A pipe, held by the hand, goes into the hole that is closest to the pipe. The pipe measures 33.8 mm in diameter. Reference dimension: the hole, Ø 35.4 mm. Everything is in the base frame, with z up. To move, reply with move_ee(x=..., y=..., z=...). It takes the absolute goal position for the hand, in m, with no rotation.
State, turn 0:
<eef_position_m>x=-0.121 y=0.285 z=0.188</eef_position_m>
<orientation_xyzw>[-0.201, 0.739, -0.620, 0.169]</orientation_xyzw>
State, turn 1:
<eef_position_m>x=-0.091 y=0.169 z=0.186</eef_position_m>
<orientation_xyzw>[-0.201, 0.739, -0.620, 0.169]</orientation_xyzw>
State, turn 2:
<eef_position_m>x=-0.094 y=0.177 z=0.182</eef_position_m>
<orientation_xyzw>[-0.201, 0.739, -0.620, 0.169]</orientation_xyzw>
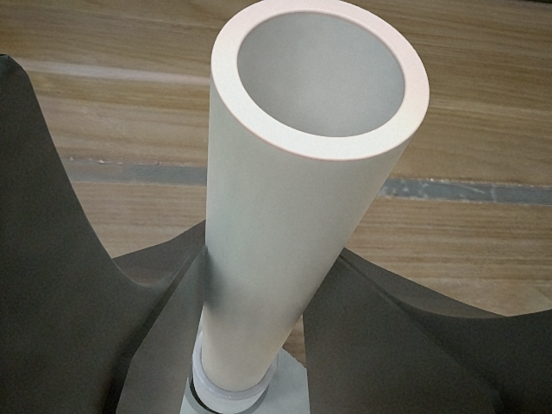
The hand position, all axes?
x=-0.094 y=0.177 z=0.182
